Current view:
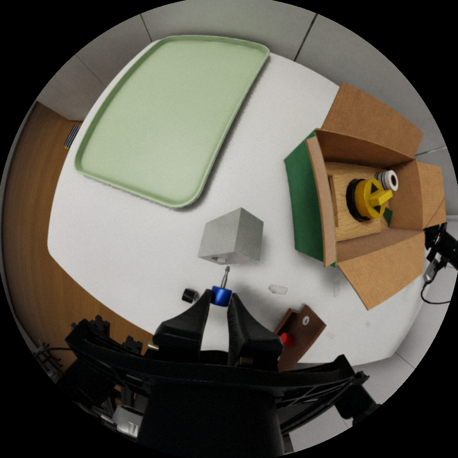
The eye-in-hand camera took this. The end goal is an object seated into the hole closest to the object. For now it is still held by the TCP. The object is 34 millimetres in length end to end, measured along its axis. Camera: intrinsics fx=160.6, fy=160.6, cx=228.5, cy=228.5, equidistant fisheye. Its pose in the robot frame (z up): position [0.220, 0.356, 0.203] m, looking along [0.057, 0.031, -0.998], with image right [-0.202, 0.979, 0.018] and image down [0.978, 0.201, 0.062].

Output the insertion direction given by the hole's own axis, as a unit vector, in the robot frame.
[-0.89, 0.00, -0.46]
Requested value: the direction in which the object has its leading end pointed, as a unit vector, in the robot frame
[-0.93, 0.07, -0.35]
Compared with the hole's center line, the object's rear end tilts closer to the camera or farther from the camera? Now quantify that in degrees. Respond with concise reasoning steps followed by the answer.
If it were straight, the object would be seen about 79° from end-on
It's seen about 85° from end-on
Its rear end leans 85 - 79 = 6° farther from the camera, so its leading end points closer to the camera
Answer: Farther, 6°
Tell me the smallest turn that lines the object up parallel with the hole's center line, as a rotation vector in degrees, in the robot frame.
[-2, -6, 4]
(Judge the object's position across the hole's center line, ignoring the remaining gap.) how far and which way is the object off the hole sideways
7.3 mm right
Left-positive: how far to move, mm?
7.3 mm
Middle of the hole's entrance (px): [220, 260]
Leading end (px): [228, 266]
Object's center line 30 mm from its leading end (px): [219, 299]
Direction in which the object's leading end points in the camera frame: [0.25, -0.92, 0.30]
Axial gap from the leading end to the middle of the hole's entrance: 3.4 mm
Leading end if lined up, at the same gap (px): [220, 263]
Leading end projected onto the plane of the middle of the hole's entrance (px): [229, 262]
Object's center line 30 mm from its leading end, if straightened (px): [222, 300]
